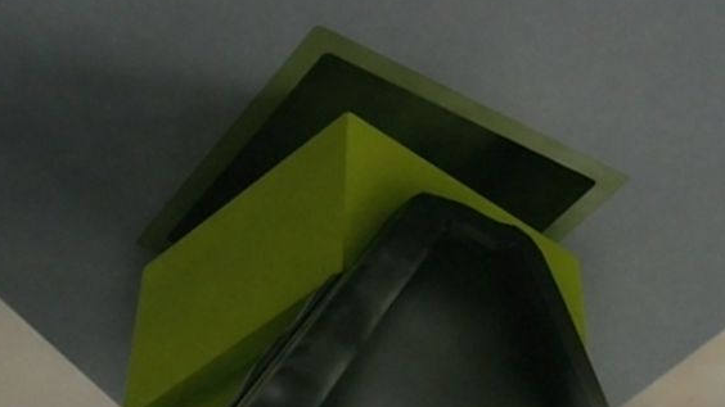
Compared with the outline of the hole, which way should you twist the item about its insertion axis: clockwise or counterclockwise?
Twist it counterclockwise.
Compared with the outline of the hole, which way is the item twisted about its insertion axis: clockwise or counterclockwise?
It's twisted clockwise.
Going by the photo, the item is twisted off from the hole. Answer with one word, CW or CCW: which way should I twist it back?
CCW
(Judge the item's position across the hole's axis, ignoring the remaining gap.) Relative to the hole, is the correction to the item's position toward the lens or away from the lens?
Toward the lens
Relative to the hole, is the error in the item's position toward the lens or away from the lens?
Away from the lens
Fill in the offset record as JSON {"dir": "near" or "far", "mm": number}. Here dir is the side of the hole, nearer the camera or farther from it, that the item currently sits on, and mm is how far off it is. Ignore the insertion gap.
{"dir": "far", "mm": 3}
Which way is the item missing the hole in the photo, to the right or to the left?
It's missing it to the left.
